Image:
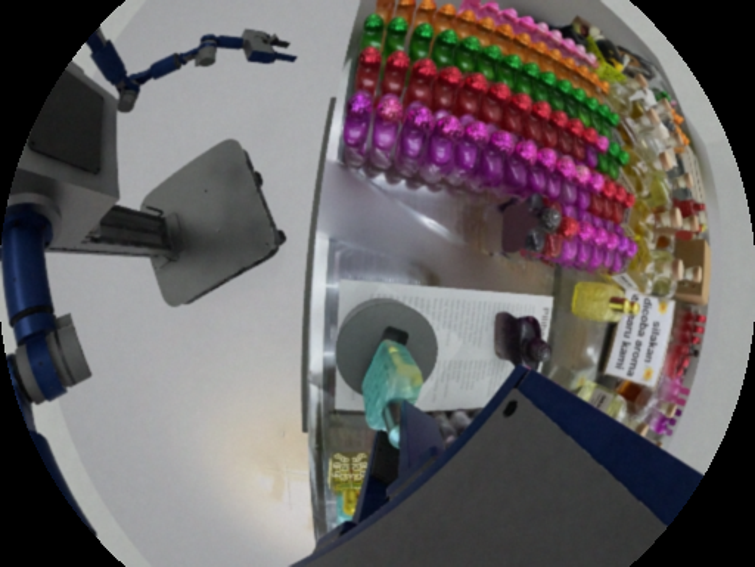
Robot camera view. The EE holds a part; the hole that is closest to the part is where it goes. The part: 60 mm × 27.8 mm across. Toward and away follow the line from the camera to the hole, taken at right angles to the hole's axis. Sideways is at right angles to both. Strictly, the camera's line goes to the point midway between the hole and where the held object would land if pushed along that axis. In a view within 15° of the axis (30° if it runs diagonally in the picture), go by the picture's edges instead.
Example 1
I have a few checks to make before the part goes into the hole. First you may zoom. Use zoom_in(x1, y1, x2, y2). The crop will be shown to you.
zoom_in(310, 280, 460, 430)
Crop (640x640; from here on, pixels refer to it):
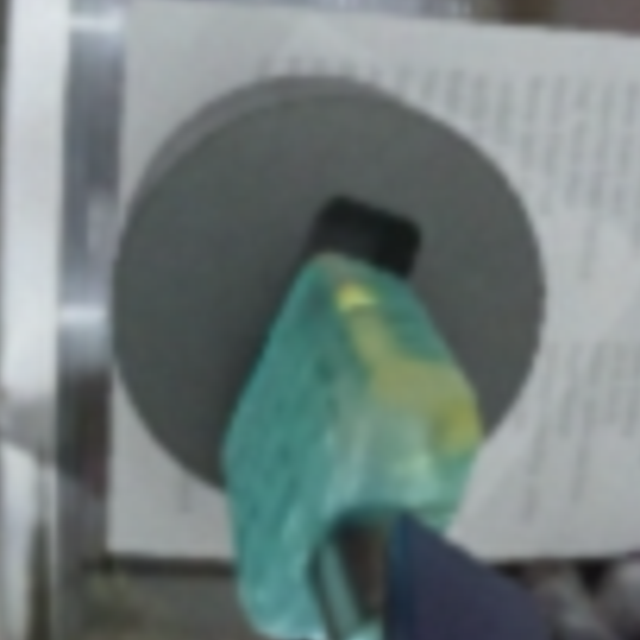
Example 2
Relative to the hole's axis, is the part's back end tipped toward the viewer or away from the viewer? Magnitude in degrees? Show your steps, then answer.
Leading end at (314, 374)
50 mm back along its center line: (348, 482)
If it were straight, that would be at (345, 464)
The difference has a component of 17.6 px away from the viewer
At about 4.51 px/mm, that's 17.6 / 4.51 = 3.9 mm
Its back end leans asin(3.9 / 50) = 4° that way, so its leading end points toward the viewer
Final answer: Away, 4°
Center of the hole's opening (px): (333, 318)
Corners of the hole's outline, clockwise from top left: (326, 188), (430, 227), (338, 438), (237, 404)
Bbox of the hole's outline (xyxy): [237, 188, 430, 438]
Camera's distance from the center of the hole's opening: 28.5 cm
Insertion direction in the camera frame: [-0.10, -0.04, 0.99]
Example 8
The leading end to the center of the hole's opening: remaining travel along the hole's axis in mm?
Unclear from this far: about 6 to 36 mm. A closer look would settle it.
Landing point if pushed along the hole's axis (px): (304, 343)
